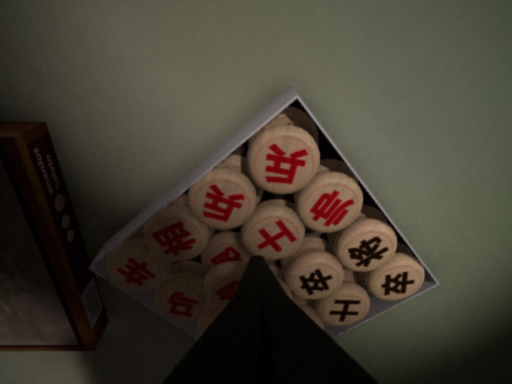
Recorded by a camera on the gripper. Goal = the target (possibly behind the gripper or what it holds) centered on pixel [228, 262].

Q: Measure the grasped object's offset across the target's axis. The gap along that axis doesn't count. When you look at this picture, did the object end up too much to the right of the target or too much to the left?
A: right

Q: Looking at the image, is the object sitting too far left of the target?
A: No

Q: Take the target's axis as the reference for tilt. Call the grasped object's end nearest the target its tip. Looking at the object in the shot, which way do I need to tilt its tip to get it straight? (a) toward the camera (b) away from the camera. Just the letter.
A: b

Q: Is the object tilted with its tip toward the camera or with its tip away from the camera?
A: It's tilted 8° with its tip toward the camera.

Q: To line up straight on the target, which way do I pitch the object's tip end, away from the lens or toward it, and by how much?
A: Away from the lens, 8°
